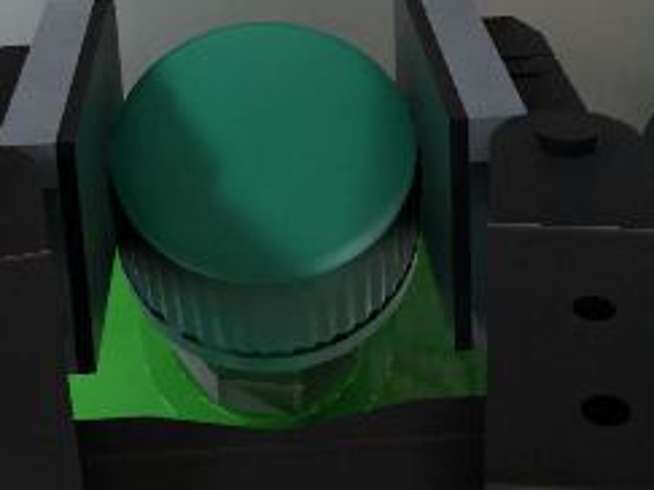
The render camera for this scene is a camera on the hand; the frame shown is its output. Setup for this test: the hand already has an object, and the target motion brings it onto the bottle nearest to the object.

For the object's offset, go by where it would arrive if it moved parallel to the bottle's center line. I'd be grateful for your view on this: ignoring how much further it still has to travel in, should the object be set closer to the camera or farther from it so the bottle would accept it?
farther
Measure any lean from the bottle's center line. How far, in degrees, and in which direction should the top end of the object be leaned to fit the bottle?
2° to the right
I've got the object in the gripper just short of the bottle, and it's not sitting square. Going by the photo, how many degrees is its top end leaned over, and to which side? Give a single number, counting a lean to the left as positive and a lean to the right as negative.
2°
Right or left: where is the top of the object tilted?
left
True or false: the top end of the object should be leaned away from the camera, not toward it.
False
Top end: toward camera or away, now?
away
